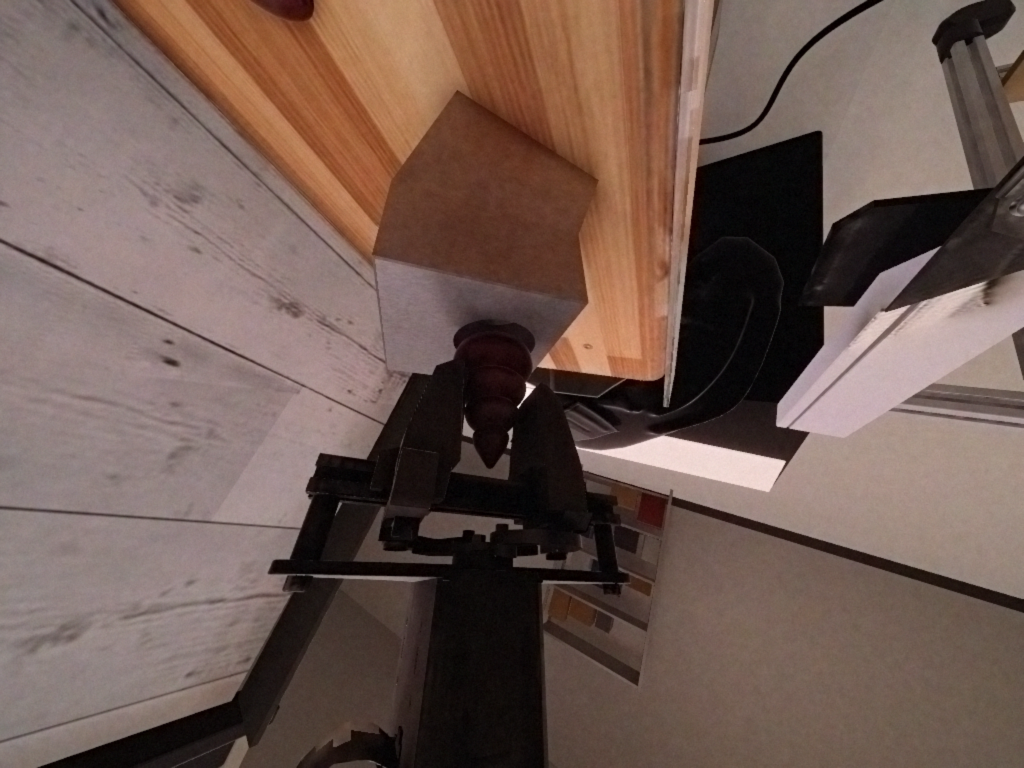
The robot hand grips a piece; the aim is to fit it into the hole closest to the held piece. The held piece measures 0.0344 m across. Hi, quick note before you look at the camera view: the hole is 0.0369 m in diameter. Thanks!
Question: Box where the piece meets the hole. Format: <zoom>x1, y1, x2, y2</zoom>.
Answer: <zoom>400, 280, 630, 510</zoom>
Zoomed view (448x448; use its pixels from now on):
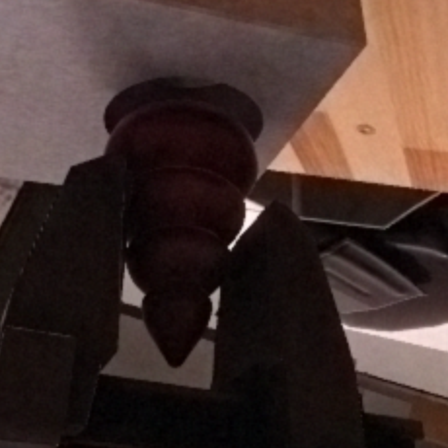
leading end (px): (181, 142)
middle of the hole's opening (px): (184, 125)
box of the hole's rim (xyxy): [103, 76, 263, 164]
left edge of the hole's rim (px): (104, 123)
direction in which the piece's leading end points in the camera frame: [-0.01, -0.82, 0.57]
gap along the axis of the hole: 5 mm
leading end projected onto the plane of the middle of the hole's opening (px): (182, 125)

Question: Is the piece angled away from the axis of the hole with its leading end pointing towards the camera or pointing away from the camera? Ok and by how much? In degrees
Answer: away, 9 degrees
